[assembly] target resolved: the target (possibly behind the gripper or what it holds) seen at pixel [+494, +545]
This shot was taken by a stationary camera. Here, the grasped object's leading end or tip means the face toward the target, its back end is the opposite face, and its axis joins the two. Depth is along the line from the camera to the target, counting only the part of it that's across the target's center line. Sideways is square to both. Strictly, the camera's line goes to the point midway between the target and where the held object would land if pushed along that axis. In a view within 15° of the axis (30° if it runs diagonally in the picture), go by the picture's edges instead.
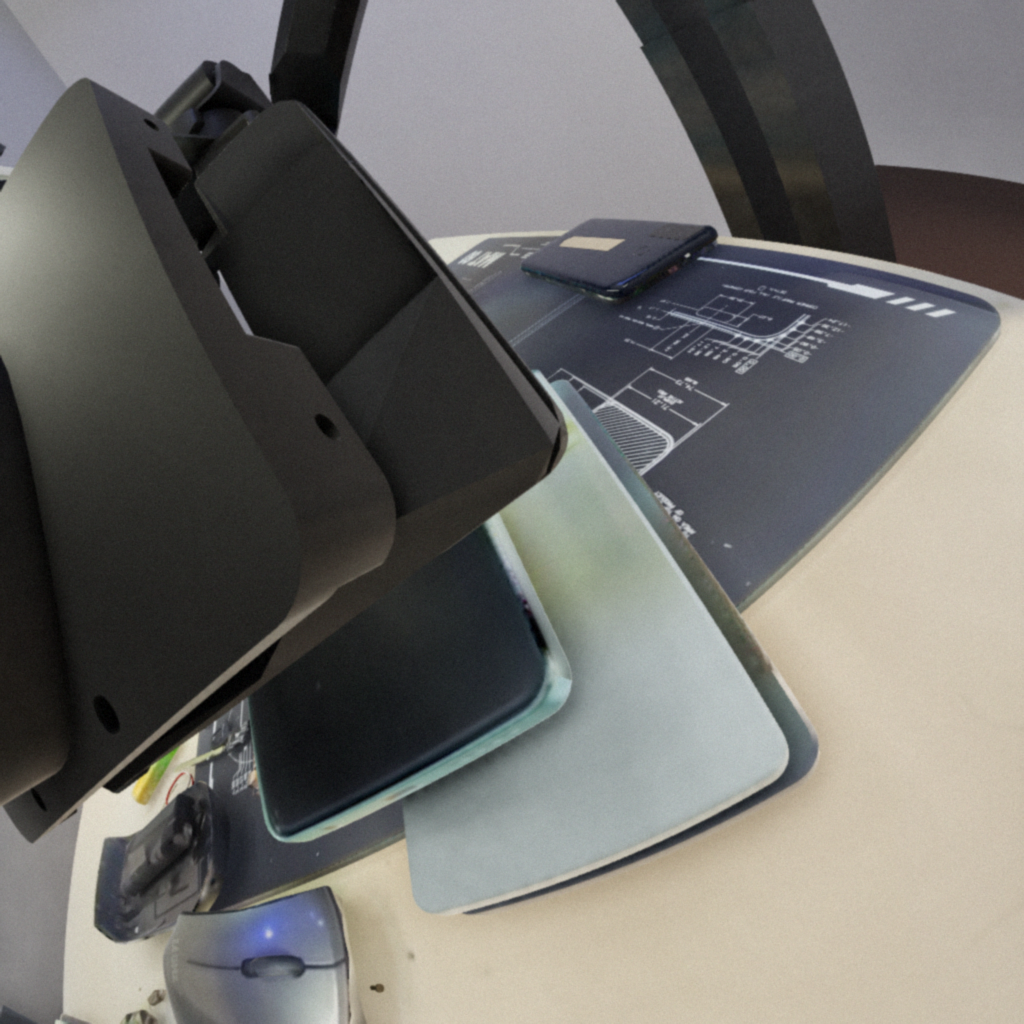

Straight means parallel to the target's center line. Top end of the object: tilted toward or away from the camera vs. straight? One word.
toward
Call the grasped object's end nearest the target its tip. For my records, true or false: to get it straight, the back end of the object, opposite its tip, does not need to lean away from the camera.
False
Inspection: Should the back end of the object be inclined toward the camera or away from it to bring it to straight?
The back end should be inclined 13° away from the camera.
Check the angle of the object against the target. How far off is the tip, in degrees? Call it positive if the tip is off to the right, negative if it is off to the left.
+11°
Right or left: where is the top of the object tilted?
left
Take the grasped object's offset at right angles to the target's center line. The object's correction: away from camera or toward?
Toward the camera.
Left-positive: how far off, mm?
19.9 mm
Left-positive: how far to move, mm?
-19.9 mm
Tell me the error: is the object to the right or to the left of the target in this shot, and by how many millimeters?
To the left, 19.9 millimeters
